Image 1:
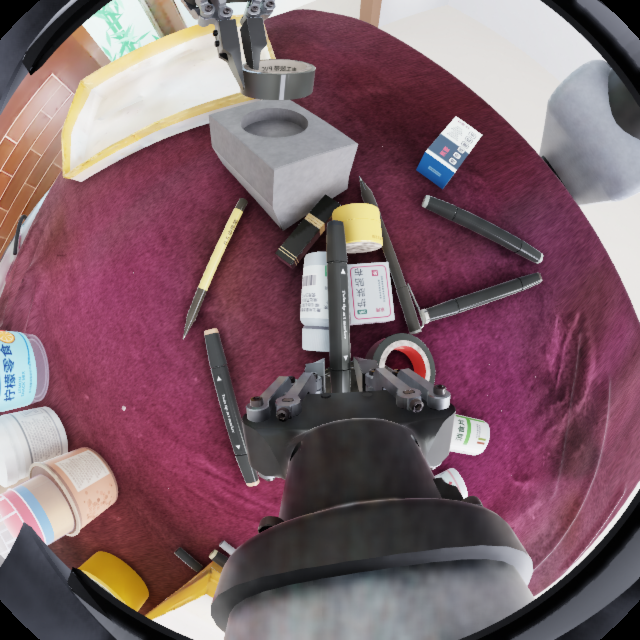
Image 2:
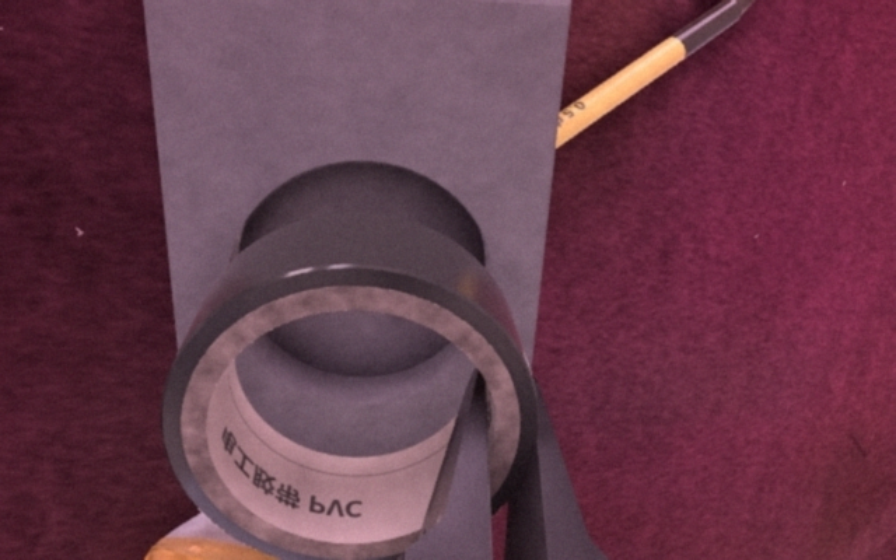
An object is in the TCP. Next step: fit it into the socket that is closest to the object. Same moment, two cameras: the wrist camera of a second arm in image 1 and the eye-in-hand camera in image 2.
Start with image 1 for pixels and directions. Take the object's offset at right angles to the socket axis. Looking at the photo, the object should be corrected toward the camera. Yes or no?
Yes
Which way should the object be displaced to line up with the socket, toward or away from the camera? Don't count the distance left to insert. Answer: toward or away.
toward
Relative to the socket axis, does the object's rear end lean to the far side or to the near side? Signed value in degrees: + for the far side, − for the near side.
4
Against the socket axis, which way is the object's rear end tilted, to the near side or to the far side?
far side
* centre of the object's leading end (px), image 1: [276, 89]
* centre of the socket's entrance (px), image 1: [274, 121]
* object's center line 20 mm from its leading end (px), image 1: [277, 67]
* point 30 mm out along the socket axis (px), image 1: [276, 90]
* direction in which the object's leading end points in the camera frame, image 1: [-0.12, 0.46, 0.88]
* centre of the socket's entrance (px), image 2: [363, 291]
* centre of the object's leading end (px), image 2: [359, 360]
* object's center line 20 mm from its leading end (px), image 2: [354, 430]
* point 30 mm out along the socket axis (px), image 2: [361, 355]
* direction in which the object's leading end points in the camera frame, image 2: [-0.08, -0.43, 0.90]
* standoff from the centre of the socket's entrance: 3.1 cm
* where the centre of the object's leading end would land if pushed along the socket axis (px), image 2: [361, 294]
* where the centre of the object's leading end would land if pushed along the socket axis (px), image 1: [274, 120]
